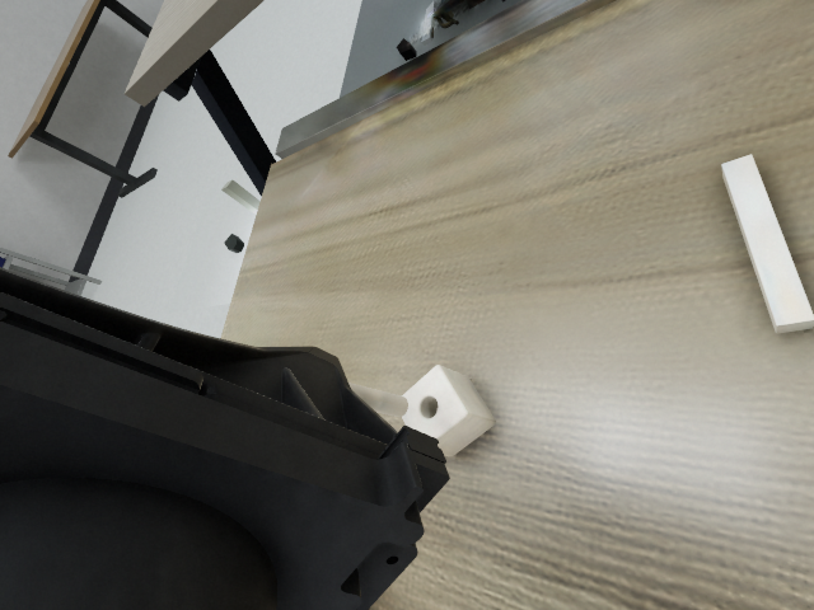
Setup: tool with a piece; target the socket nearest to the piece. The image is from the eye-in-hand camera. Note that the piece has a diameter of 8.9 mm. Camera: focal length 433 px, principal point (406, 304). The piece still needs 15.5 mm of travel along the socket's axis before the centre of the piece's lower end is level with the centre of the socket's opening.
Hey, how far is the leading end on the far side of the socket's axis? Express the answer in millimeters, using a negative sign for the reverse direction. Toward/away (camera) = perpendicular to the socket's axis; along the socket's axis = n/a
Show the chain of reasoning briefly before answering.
Leading end at (401, 406), socket at (428, 407)
Gap along the axis ≈ 15.5 mm
Pushed straight in, it lands at (422, 412)
Its miss has a component of 4.6 px away from the camera
Scale that way ≈ 1.78 px/mm
Offset = 4.6 / 1.78 = 2.6 mm
=> 2.6
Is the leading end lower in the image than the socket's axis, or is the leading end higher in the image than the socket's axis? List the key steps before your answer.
Leading end at (401, 406), socket at (428, 407)
Gap along the axis ≈ 15.5 mm
Pushed straight in, it lands at (422, 412)
Its miss has a component of 6.4 px down in the image
Scale that way ≈ 2.24 px/mm
Offset = 6.4 / 2.24 = 2.9 mm
=> Lower
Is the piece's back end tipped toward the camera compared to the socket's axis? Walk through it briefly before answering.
If it were straight, the piece would be seen about 39° from end-on
It's seen about 47° from end-on
Its back end leans 47 - 39 = 8° away from the camera, so its leading end points toward the camera
=> No
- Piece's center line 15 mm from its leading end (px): (375, 400)
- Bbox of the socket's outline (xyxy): [418, 395, 437, 418]
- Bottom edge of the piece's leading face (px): (398, 417)
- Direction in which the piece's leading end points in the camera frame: [0.70, 0.32, 0.64]
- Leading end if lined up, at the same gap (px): (407, 401)
